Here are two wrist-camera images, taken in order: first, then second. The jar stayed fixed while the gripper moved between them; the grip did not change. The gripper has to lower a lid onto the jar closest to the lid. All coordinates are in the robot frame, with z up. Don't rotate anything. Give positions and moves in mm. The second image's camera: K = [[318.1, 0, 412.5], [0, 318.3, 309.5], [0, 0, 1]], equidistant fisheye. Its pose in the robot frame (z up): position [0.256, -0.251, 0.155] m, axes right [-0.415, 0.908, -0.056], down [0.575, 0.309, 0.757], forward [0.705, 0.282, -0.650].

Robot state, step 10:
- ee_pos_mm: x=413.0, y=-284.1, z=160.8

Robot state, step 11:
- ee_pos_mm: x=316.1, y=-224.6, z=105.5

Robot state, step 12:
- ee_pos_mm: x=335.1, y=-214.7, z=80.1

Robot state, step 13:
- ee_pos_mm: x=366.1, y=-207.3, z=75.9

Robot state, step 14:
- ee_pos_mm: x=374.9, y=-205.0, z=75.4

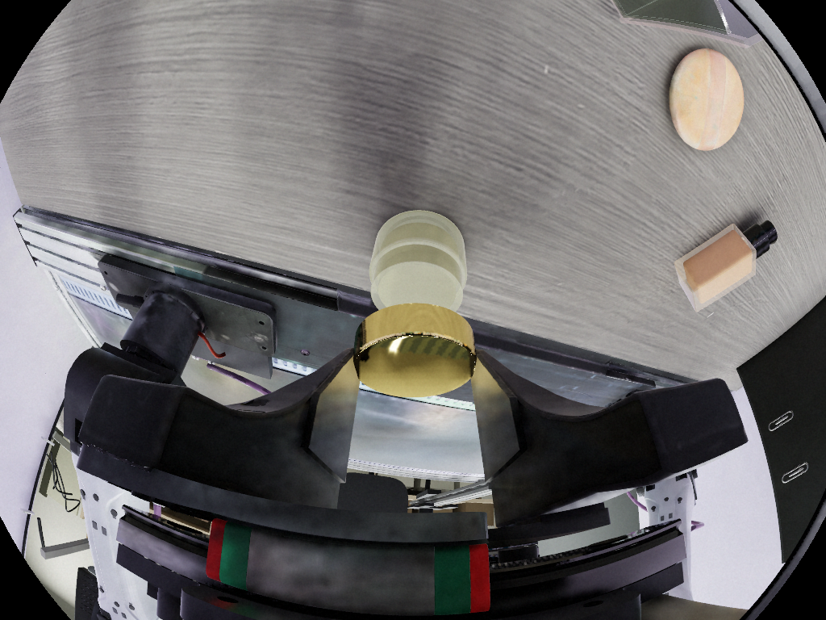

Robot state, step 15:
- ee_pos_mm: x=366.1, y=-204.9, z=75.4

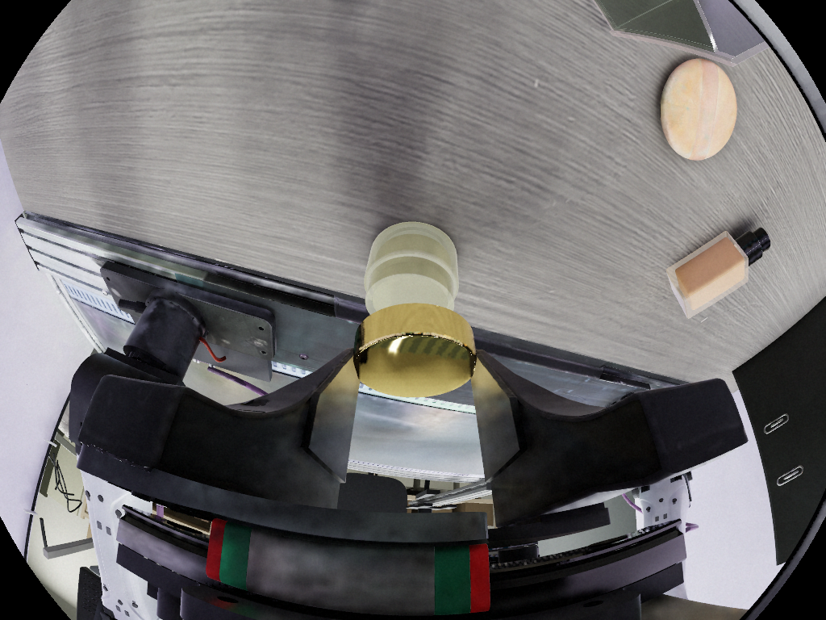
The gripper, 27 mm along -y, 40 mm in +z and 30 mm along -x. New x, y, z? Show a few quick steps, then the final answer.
Now at x=366.1, y=-204.9, z=75.4
Move by x=-30.0, y=-27.0, z=40.0
x: 366.1 - 30.0 = 336.1
y: -204.9 - 27.0 = -231.9
z: 75.4 + 40.0 = 115.4
=> x=336.1, y=-231.9, z=115.4
